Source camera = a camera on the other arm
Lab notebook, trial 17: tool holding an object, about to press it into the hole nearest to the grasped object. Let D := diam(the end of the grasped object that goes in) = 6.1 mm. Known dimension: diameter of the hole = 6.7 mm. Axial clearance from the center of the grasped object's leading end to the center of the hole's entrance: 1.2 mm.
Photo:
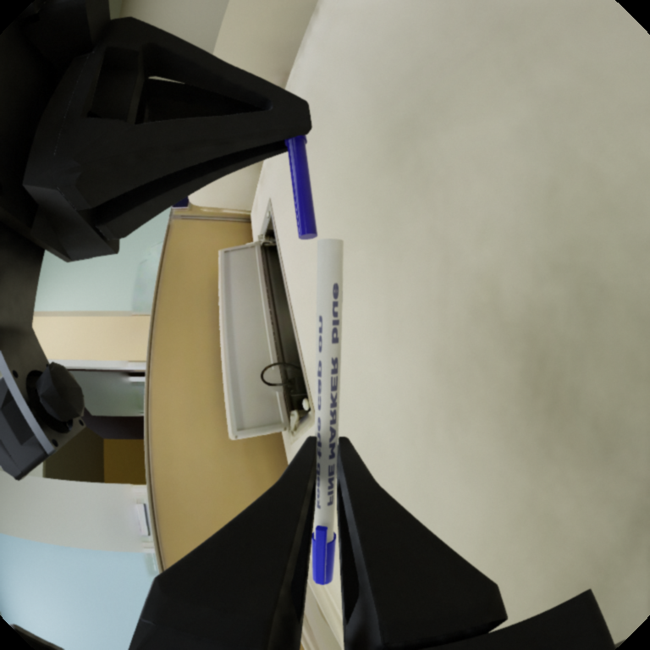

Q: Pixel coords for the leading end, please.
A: (308, 236)
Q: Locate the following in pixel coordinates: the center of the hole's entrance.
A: (330, 240)
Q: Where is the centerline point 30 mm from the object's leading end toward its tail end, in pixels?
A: (297, 157)
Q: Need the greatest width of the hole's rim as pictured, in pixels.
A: 22 px
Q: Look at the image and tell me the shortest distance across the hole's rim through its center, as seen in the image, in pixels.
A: 3 px
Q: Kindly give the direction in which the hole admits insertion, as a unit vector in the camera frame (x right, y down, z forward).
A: [-0.02, 0.99, 0.12]
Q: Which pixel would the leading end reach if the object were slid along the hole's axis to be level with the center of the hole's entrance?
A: (308, 240)
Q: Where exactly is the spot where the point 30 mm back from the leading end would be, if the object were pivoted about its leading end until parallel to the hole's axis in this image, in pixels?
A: (310, 150)
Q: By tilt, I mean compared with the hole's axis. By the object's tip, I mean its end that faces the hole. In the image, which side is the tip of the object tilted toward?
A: Right
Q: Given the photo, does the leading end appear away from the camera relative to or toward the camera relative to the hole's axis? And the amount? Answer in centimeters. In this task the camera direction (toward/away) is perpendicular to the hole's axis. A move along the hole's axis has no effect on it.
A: Away, 0.03 cm
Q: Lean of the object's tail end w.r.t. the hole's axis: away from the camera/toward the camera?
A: Away
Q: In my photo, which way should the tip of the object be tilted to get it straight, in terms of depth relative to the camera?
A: Away from the camera
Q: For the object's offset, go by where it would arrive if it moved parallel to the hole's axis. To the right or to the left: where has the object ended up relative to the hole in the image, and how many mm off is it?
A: To the left, 7.0 mm
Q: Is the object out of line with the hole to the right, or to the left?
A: left
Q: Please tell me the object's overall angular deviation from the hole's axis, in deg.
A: 11°
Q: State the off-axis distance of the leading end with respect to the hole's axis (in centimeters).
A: 0.70 cm
